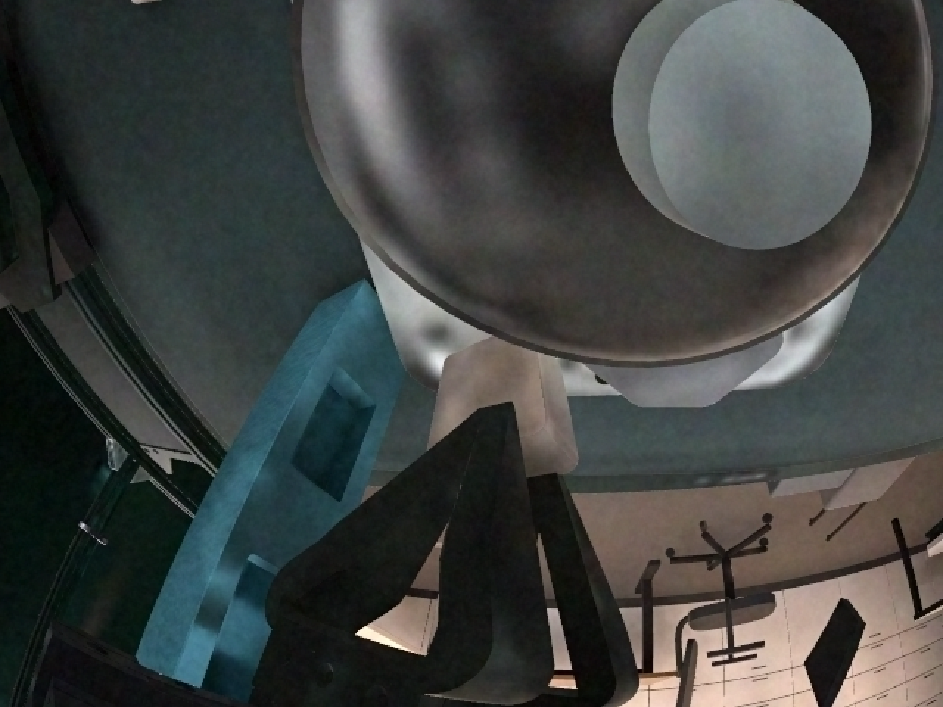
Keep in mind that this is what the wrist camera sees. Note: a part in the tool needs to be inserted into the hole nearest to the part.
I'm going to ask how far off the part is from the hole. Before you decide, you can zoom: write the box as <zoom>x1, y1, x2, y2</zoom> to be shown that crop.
<zoom>230, 250, 670, 690</zoom>
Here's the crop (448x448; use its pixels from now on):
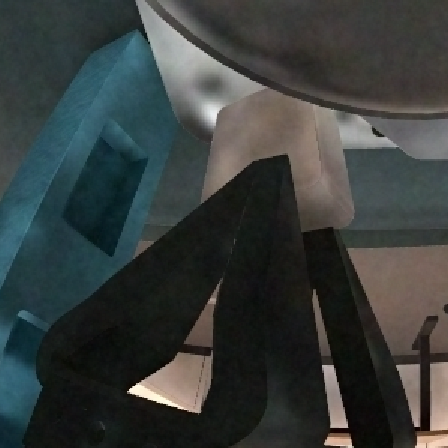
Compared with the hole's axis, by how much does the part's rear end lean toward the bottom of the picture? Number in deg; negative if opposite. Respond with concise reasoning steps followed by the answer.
Leading end at [227, 175]
30 mm back along its center line: [313, 146]
If it were straight, that would be at [315, 152]
The difference has a component of 6.5 px toward the top of the picture
At about 3.5 px/mm, that's 6.5 / 3.5 = 1.9 mm
Its rear end leans asin(1.9 / 30) = 4° that way, so its leading end points toward the bottom of the picture
Answer: -4
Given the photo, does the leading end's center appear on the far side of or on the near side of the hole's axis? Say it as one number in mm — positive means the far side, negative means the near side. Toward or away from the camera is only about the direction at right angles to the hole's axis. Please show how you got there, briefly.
Leading end at [227, 175], hole at [109, 184]
Gap along the axis ≈ 39.5 mm
Pushed straight in, it lands at [137, 196]
Its miss has a component of 24.2 px to the far side
Scale that way ≈ 1.95 px/mm
Offset = 24.2 / 1.95 = 12.4 mm
Answer: 12.4
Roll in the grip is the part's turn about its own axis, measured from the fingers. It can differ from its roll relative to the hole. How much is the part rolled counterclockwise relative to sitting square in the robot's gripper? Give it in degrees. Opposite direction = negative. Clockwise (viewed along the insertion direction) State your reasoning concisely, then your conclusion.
Across its leading end, its midline runs from [219, 228] to [234, 129]
Square in the fingers, that would run from [218, 228] to [234, 130]
So it's rolled about 1° counterclockwise
Answer: 1
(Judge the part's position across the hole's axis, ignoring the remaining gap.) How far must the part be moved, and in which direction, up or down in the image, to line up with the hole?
6.6 mm up
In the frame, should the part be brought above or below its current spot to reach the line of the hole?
Above
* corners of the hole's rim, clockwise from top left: [109, 115], [149, 157], [112, 258], [59, 217]
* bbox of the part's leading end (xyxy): [196, 109, 251, 245]
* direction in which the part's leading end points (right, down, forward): [-0.83, 0.34, 0.43]
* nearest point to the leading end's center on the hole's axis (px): [200, 159]
